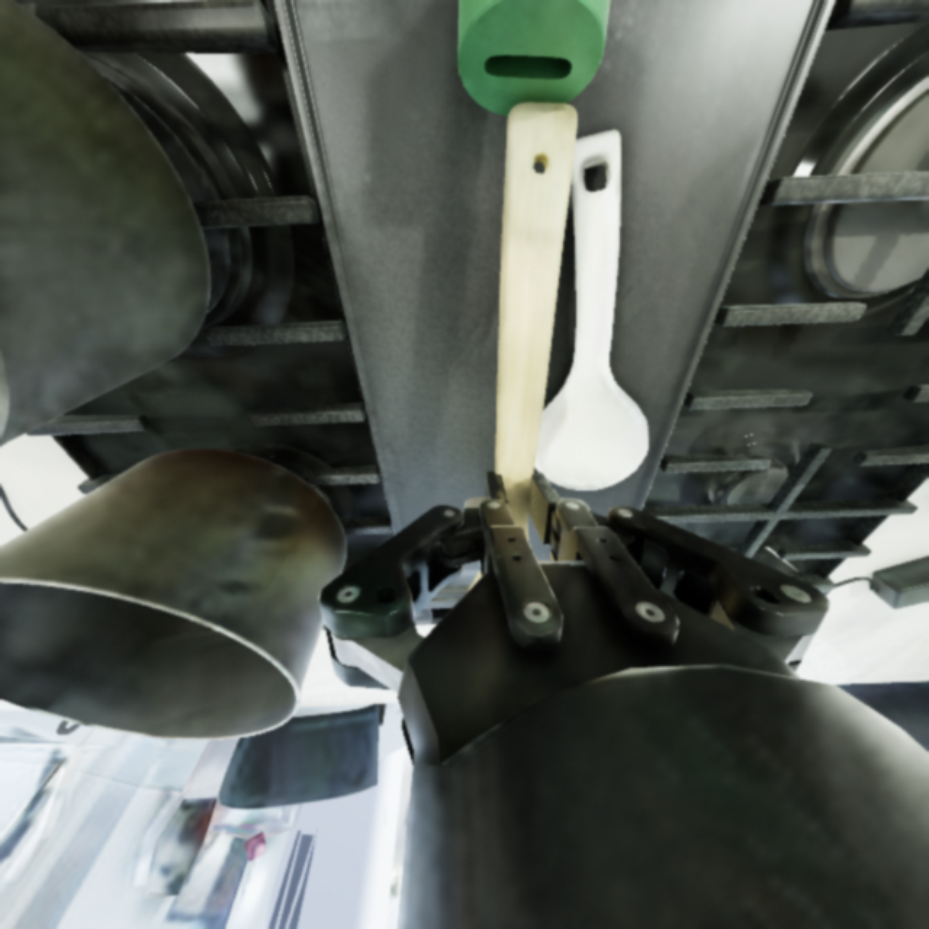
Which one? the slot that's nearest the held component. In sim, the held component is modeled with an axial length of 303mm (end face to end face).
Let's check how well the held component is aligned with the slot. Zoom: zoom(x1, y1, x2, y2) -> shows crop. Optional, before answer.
zoom(410, 0, 790, 380)
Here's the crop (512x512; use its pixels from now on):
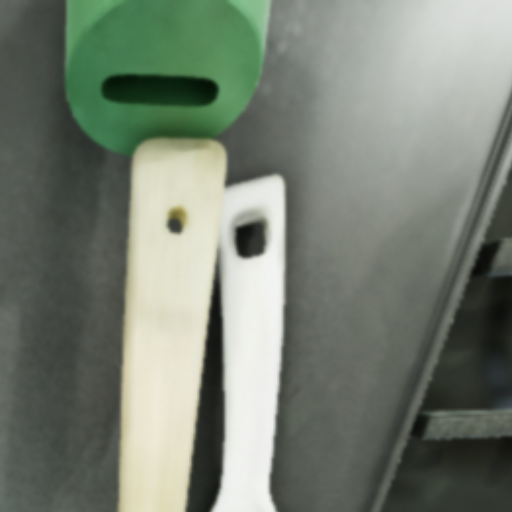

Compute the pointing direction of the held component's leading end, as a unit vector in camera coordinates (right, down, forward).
[0.01, -0.95, -0.31]

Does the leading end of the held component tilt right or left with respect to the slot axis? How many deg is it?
left, 1.0°

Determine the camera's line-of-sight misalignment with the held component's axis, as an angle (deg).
59.3°

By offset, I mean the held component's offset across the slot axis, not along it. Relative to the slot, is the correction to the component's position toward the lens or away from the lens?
Toward the lens

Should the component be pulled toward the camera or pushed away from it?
pulled

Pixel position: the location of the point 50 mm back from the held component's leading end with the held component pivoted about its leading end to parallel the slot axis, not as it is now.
(163, 354)

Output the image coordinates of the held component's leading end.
(180, 145)

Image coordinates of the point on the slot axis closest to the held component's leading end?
(159, 100)

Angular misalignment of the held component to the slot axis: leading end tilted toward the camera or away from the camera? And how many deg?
away, 1.3°

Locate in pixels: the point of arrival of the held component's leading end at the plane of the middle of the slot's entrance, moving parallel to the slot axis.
(181, 137)

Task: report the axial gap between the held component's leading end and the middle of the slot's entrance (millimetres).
1.8 mm
